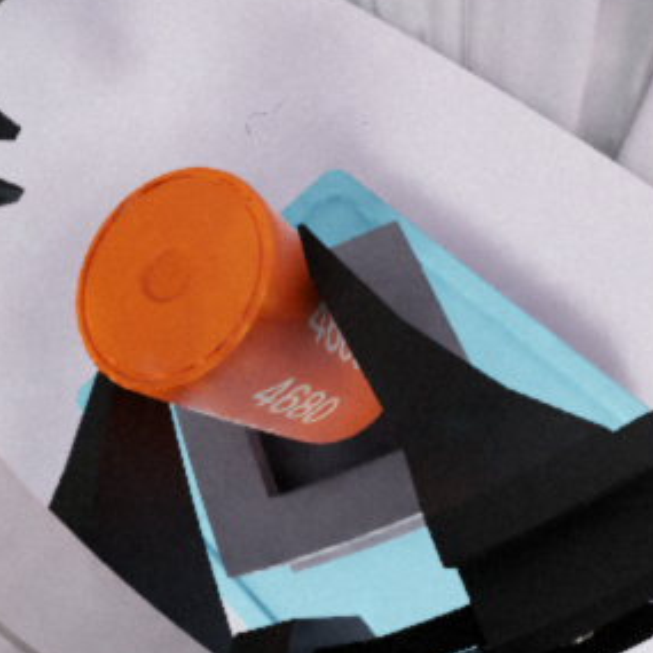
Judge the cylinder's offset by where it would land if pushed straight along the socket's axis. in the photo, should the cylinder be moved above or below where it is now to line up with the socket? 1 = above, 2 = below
2
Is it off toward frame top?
Yes
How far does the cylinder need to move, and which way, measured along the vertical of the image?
7.3 mm toward the bottom
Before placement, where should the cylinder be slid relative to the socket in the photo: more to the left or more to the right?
It should be slid more to the left.
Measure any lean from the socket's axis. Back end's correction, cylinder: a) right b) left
a
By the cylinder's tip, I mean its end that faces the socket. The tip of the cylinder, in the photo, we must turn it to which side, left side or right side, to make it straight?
left
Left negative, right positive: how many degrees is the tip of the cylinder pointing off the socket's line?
12°
